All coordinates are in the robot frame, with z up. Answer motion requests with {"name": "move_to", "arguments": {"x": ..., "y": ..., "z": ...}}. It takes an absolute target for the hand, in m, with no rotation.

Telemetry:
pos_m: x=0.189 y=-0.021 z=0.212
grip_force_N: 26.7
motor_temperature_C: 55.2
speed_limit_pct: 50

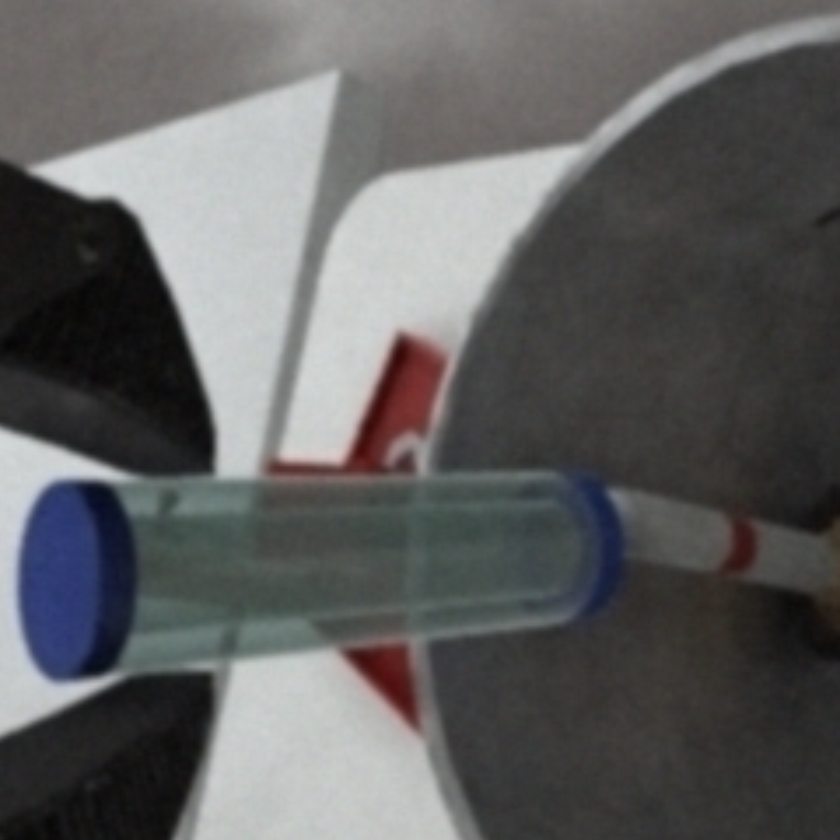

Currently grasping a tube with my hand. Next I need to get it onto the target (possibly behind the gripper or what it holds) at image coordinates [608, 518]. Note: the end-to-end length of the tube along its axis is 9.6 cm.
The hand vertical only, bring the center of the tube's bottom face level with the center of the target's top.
{"name": "move_to", "arguments": {"x": 0.189, "y": -0.021, "z": 0.205}}
